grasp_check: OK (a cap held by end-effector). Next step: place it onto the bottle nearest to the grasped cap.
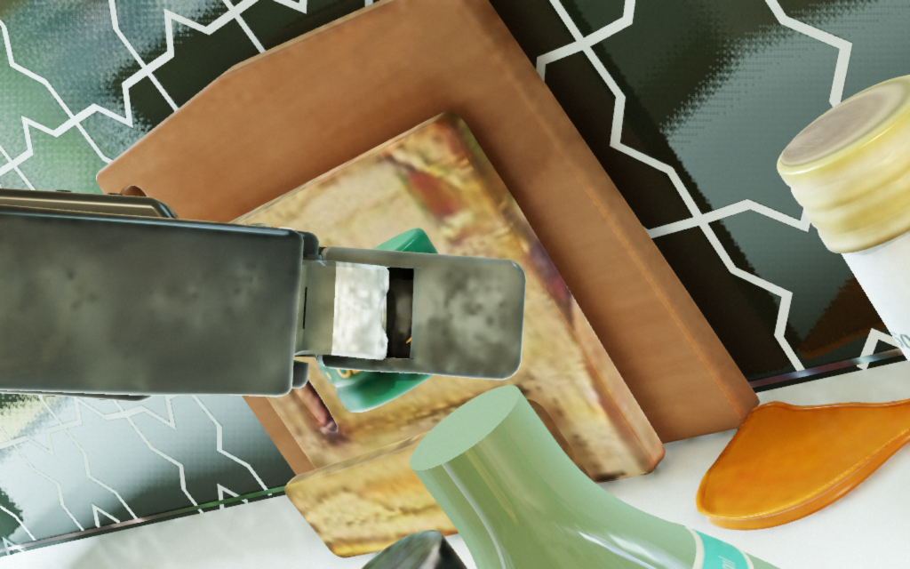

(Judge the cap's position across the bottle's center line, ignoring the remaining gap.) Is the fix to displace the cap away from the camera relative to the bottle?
No
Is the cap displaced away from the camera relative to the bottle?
Yes
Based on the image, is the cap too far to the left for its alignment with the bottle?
Yes
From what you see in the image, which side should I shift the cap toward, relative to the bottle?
The right
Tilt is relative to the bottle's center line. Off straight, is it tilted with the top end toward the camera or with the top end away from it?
Top away
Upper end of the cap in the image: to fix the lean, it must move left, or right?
left
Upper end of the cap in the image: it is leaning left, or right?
right
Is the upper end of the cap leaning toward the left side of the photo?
No
